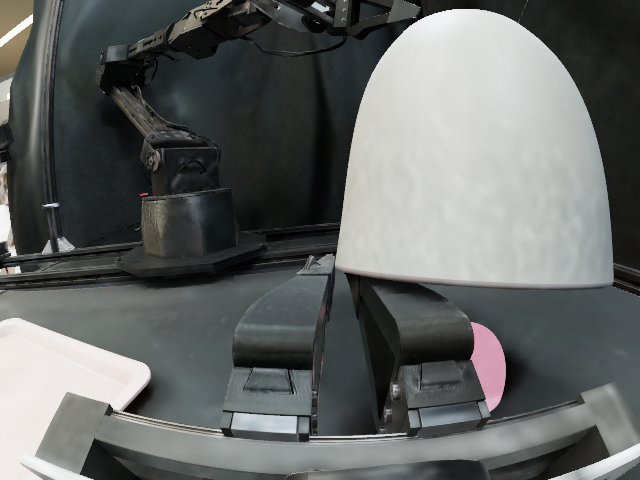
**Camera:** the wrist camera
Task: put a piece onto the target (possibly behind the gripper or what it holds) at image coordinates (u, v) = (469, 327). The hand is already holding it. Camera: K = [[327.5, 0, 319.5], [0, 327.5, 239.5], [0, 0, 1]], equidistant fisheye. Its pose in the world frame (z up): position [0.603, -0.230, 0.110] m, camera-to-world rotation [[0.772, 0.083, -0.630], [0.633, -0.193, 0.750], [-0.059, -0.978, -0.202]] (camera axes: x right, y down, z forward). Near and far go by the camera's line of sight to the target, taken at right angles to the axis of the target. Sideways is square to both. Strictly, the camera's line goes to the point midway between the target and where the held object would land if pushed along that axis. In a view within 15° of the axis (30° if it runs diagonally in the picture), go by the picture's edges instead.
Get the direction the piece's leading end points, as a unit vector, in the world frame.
[0.06, -0.25, -0.97]
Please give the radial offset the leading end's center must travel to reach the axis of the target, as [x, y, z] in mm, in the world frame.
[0.9, -2.4, 0.0]
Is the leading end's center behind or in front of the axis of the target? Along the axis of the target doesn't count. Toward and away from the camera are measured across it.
Behind
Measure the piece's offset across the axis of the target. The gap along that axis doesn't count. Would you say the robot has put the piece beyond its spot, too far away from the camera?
Yes
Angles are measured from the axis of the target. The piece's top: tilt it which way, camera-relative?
Toward the camera.
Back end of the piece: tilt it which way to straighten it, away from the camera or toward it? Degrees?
Toward the camera, 15°
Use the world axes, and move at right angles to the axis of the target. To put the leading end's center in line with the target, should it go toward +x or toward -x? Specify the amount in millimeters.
0.9 mm +x
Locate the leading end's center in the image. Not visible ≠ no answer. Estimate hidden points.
[473, 276]
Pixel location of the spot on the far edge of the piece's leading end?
[474, 271]
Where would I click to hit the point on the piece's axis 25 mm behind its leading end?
[476, 219]
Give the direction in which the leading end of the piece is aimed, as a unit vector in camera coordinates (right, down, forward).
[-0.06, 1.00, -0.03]
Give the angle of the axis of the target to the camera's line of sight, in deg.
63
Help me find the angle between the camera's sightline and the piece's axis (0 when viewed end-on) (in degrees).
87
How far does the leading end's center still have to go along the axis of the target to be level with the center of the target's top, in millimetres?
24.1 mm
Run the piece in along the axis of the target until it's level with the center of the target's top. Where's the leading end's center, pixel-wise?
[469, 325]
